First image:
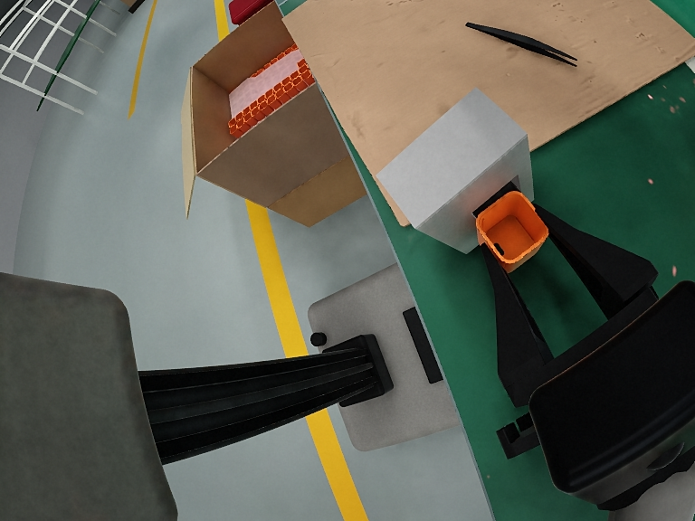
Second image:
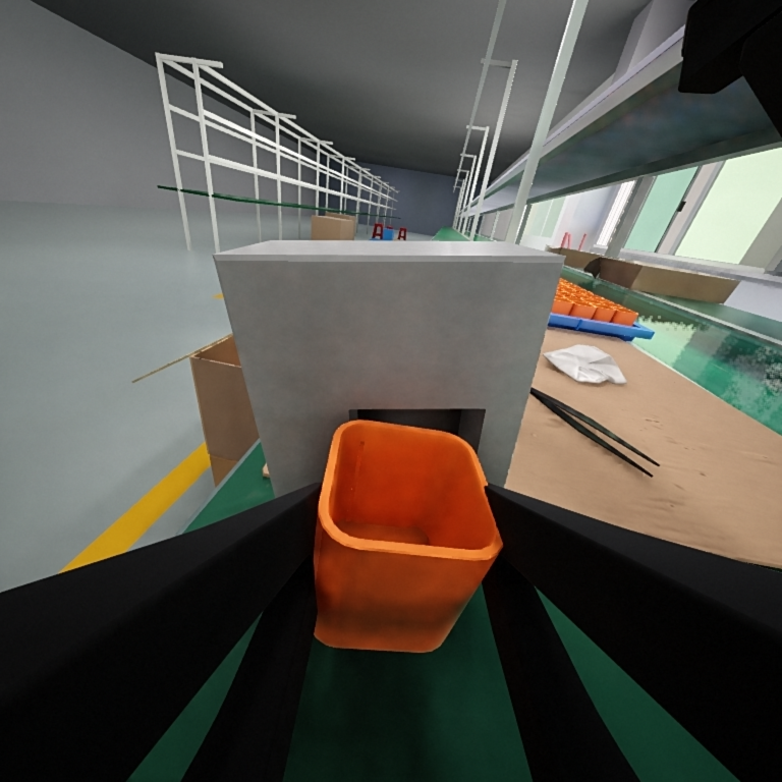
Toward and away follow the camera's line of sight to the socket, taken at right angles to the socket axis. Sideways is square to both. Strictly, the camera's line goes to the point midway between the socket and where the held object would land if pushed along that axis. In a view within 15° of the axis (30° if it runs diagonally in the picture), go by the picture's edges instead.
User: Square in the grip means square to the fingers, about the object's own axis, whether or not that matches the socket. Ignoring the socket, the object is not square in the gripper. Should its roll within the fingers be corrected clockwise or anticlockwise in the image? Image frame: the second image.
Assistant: Anticlockwise

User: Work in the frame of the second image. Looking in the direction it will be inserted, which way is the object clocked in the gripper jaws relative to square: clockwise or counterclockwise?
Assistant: Clockwise

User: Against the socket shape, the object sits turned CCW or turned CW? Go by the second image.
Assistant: CW

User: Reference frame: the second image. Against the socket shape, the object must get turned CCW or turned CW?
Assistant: CCW

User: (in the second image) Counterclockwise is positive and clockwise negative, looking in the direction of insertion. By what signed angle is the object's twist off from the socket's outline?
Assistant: -11°

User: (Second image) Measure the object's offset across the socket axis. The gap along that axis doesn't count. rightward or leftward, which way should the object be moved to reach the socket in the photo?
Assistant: rightward

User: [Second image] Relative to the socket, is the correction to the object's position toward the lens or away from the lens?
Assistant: Toward the lens

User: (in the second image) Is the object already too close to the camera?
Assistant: No
